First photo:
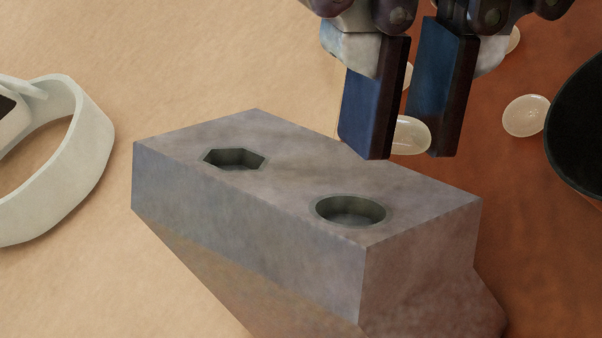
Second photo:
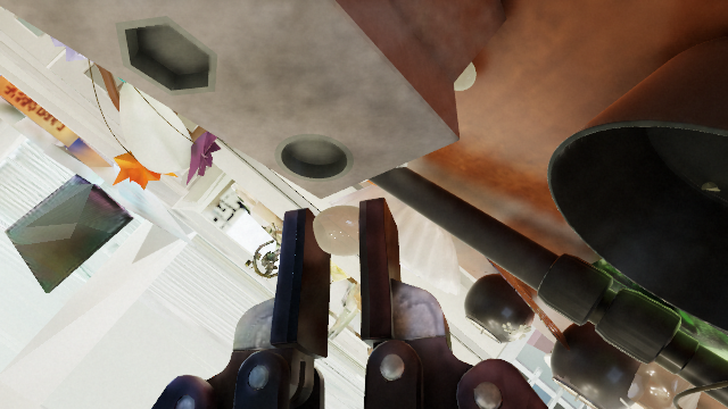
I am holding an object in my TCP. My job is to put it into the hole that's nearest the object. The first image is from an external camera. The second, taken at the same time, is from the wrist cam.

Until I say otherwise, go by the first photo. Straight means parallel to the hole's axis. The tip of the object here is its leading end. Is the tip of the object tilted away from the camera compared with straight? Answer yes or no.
no
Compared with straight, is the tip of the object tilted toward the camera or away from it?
The tip is tilted 7° toward the camera.
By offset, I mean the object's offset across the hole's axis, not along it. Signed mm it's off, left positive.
-11 mm
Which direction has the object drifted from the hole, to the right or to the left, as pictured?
It has drifted to the right.
